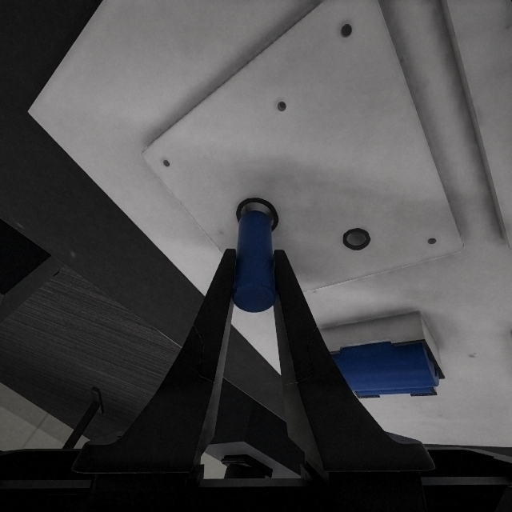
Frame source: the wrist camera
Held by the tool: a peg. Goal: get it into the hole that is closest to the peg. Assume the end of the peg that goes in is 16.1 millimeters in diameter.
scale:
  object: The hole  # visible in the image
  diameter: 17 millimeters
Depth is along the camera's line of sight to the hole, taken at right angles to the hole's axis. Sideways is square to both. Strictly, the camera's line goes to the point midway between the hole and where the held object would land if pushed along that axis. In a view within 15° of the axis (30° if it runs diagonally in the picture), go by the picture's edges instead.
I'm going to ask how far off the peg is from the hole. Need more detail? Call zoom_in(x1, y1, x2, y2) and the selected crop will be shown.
zoom_in(170, 180, 310, 320)
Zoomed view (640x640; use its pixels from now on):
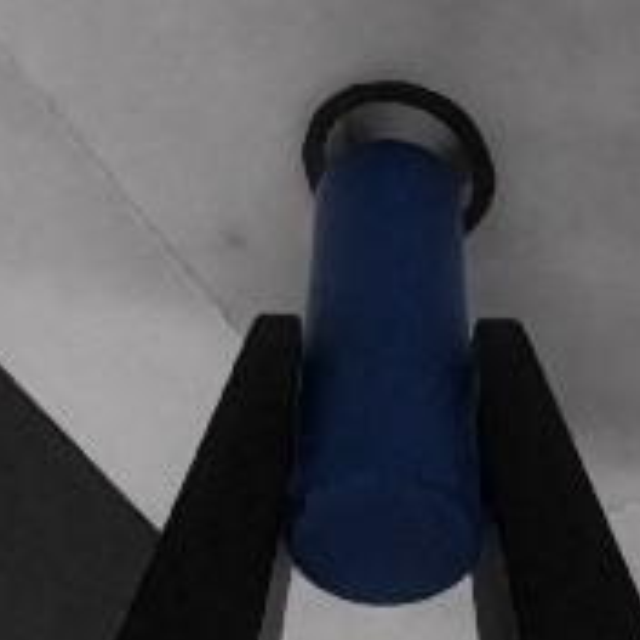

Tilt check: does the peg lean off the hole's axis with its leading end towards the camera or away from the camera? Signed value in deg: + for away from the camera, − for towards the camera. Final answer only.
6

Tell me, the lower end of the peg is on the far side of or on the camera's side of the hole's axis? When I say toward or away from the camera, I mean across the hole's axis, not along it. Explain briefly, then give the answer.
Leading end at (388, 200), hole at (397, 171)
Gap along the axis ≈ 3.3 mm
Pushed straight in, it lands at (396, 183)
Its miss has a component of 12.1 px away from the camera
Scale that way ≈ 7.35 px/mm
Offset = 12.1 / 7.35 = 1.6 mm
Answer: far side

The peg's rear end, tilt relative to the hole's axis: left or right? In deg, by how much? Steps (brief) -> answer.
Leading end at (388, 200)
30 mm back along its center line: (386, 383)
If it were straight, that would be at (306, 380)
The difference has a component of 74.2 px right
At about 10.81 px/mm, that's 74.2 / 10.81 = 6.9 mm
Its rear end leans asin(6.9 / 30) = 13° that way, so its leading end points left
Answer: right, 13°

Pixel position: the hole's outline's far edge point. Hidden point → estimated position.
(371, 226)

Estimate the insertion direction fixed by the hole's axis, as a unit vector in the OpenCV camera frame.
[0.25, -0.63, 0.73]

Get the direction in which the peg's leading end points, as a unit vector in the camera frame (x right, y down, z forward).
[0.00, -0.64, 0.77]

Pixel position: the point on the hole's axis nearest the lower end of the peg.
(389, 187)
